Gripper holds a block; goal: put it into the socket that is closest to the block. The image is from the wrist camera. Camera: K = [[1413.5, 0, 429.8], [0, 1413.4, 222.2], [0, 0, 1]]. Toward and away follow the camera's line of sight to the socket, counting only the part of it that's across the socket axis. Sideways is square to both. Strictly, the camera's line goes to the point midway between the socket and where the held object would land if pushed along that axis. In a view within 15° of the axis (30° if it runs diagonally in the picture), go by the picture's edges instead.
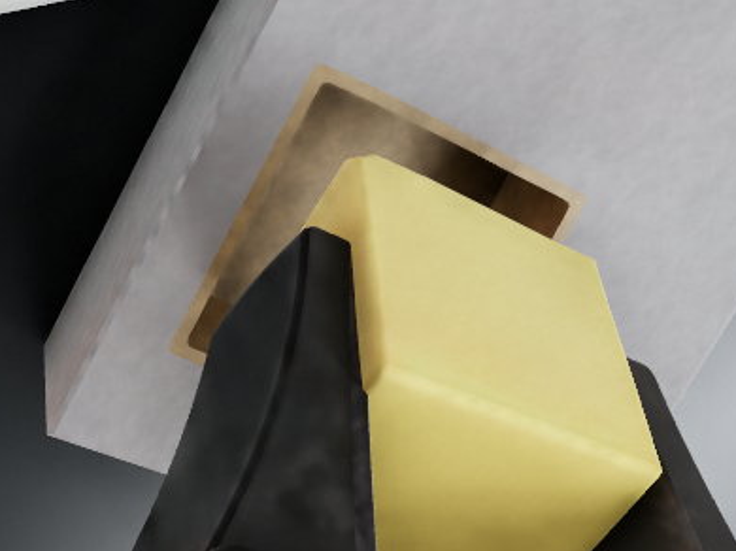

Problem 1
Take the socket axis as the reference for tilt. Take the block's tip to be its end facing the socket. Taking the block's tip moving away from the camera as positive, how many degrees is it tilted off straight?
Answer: -10°
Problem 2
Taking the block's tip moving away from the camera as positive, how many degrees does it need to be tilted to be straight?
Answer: 10°
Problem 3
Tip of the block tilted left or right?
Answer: Right
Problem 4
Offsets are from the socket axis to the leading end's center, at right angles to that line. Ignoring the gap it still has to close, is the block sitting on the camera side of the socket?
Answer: Yes
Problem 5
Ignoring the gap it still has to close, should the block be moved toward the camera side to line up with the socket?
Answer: No
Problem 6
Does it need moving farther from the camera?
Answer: Yes.
